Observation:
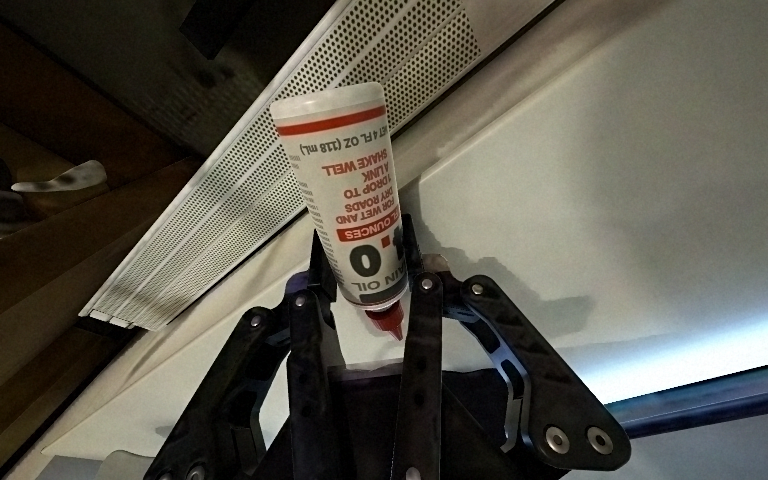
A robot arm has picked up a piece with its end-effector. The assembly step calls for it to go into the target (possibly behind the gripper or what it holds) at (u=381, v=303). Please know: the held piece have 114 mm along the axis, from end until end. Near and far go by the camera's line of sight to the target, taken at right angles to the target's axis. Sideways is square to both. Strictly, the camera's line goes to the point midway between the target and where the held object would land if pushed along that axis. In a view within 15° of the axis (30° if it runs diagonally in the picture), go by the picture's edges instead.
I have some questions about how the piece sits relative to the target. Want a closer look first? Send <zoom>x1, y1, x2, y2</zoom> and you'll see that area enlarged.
<zoom>290, 210, 420, 340</zoom>
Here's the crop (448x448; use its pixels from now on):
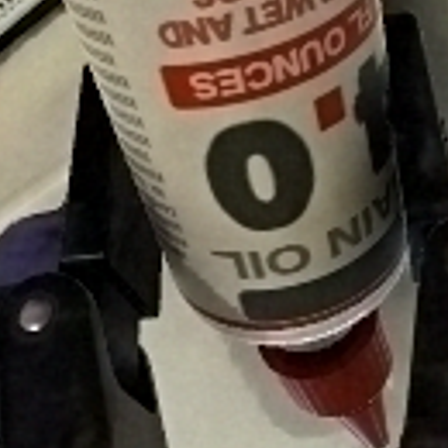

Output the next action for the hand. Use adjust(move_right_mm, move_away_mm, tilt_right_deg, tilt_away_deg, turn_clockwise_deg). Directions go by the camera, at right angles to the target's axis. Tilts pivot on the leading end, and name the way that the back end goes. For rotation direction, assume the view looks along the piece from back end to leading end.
adjust(0.2, -0.2, -9, 1, 0)

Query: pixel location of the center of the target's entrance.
(316, 321)

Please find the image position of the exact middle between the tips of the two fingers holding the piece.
(261, 67)

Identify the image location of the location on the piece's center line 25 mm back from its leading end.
(284, 212)

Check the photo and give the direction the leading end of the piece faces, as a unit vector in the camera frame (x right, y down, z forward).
[0.16, 0.81, 0.56]

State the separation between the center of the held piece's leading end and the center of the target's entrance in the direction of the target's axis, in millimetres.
3.4

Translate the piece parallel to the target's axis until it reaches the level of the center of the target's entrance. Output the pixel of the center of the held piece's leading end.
(314, 321)
